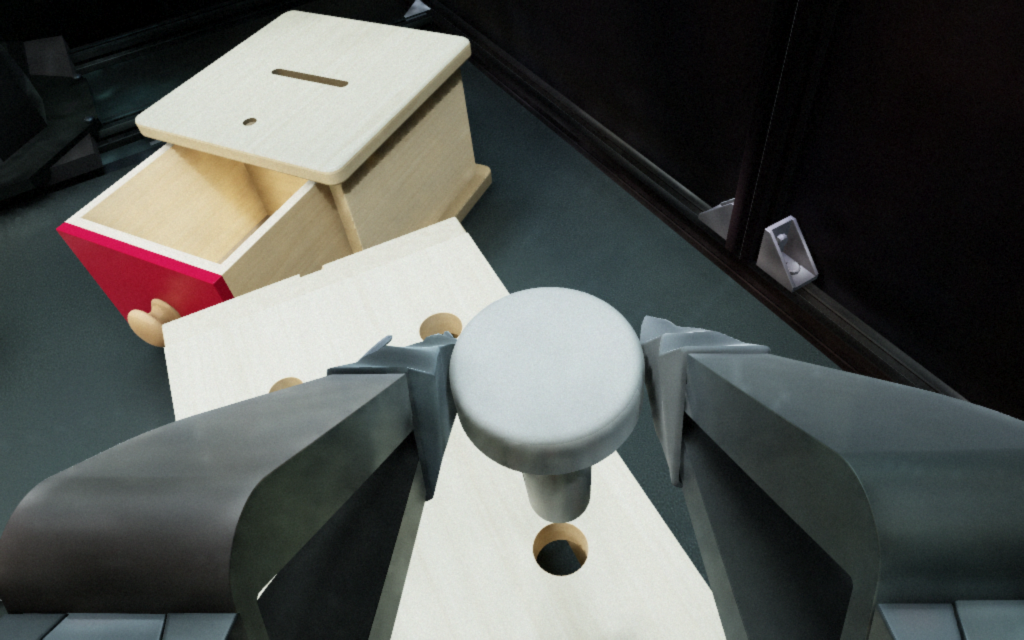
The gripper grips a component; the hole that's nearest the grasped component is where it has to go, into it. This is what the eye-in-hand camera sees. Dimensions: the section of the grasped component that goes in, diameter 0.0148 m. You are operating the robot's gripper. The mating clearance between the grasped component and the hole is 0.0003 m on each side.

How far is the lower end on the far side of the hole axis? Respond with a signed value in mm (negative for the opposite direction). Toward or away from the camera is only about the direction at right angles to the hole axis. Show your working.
Lower end at (559, 494), hole at (560, 548)
Gap along the axis ≈ 42.1 mm
Pushed straight in, it lands at (564, 565)
Its miss has a component of 17.1 px to the near side
Scale that way ≈ 3.49 px/mm
Offset = 17.1 / 3.49 = 4.9 mm
Answer: -4.9
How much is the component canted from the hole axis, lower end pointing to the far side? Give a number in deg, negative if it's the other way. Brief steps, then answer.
Lower end at (559, 494)
50 mm back along its center line: (546, 374)
If it were straight, that would be at (549, 361)
The difference has a component of 11.8 px to the near side
At about 4.49 px/mm, that's 11.8 / 4.49 = 2.6 mm
Its back end leans asin(2.6 / 50) = 3° that way, so its lower end points to the far side
Answer: 3
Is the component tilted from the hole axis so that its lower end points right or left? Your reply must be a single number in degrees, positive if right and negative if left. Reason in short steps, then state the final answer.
Lower end at (559, 494)
50 mm back along its center line: (546, 374)
If it were straight, that would be at (549, 361)
The difference has a component of 3.6 px left
At about 5.65 px/mm, that's 3.6 / 5.65 = 0.6 mm
Its back end leans asin(0.6 / 50) = 1° that way, so its lower end points right
Answer: 1
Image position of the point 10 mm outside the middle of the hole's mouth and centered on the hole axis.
(559, 533)
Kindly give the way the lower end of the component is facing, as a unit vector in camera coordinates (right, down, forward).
[0.10, 0.62, 0.78]
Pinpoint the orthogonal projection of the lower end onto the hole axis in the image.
(554, 475)
